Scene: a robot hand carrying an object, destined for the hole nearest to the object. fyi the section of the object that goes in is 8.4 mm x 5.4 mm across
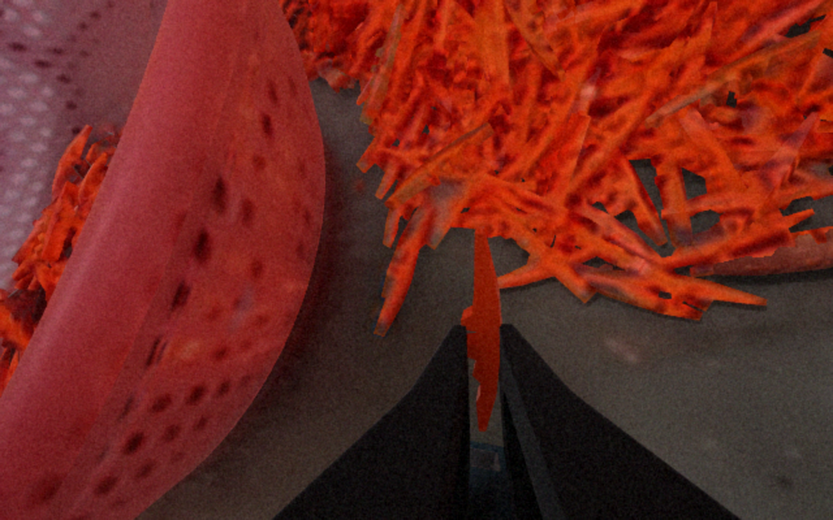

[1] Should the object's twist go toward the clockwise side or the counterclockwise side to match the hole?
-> counterclockwise
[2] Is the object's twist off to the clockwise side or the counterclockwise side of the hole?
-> clockwise
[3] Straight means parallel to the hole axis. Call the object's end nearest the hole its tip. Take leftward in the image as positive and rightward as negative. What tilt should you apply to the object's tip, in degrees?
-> 8°
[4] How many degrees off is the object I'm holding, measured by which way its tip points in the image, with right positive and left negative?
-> 8°
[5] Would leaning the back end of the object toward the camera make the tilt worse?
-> Yes
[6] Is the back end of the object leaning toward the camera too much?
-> Yes
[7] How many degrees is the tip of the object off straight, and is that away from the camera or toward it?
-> 14°, away from the camera
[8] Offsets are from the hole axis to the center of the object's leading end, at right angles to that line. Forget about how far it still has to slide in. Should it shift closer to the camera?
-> No
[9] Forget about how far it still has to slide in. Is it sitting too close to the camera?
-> Yes
